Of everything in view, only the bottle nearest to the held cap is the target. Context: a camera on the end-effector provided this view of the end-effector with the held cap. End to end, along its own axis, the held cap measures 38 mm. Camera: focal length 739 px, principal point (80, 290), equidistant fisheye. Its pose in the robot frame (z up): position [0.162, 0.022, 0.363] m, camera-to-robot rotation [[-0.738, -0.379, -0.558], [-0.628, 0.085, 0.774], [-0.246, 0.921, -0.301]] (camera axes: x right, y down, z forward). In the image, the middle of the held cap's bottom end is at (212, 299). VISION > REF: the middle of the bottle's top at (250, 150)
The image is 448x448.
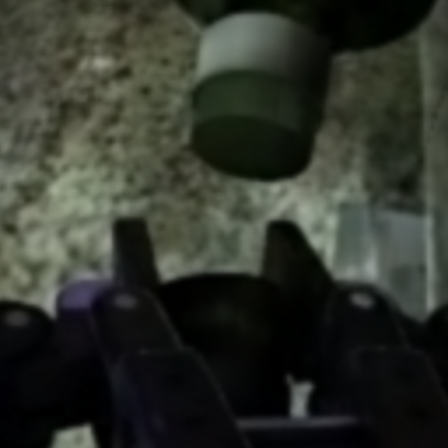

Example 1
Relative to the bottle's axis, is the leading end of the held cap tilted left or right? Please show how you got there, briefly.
Leading end at (212, 299)
10 mm back along its center line: (215, 344)
If it were straight, that would be at (203, 343)
The difference has a component of 11.6 px right
At about 4.72 px/mm, that's 11.6 / 4.72 = 2.5 mm
Its back end leans asin(2.5 / 10) = 14° that way, so its leading end points left
Answer: left

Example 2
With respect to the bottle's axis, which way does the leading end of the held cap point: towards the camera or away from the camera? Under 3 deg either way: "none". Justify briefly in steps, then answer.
If it were straight, the held cap would be seen about 71° from end-on
It's seen about 70° from end-on
Its back end leans 71 - 70 = 1° towards the camera, so its leading end points away from the camera
Answer: none

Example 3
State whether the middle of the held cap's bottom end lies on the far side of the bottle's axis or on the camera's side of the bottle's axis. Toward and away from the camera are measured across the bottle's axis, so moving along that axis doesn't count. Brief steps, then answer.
Leading end at (212, 299), bottle at (250, 150)
Gap along the axis ≈ 31.5 mm
Pushed straight on, it lands at (237, 173)
Its miss has a component of 25.1 px away from the camera
Scale that way ≈ 2.22 px/mm
Offset = 25.1 / 2.22 = 11.3 mm
Answer: far side

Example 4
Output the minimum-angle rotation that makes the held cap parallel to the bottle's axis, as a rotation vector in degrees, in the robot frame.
[-12, 8, 0]

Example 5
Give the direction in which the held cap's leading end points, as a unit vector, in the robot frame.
[0.15, 0.20, -0.97]

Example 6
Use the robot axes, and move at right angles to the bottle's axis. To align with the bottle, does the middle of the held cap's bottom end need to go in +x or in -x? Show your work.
Move right ≈ 2.1 mm, along [-0.68, -0.73, 0.00]
Move away from the camera ≈ -11.3 mm, along [-0.73, 0.68, 0.00]
x: 2.1 × -0.68 + -11.3 × -0.73 = 6.8 mm
Answer: +x

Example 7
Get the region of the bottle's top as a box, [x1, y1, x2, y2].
[189, 114, 312, 182]

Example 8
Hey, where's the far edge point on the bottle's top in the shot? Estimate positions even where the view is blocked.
(244, 180)

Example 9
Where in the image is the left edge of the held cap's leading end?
(141, 302)

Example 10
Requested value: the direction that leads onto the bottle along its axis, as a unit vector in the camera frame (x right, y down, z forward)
[0.25, -0.92, 0.30]
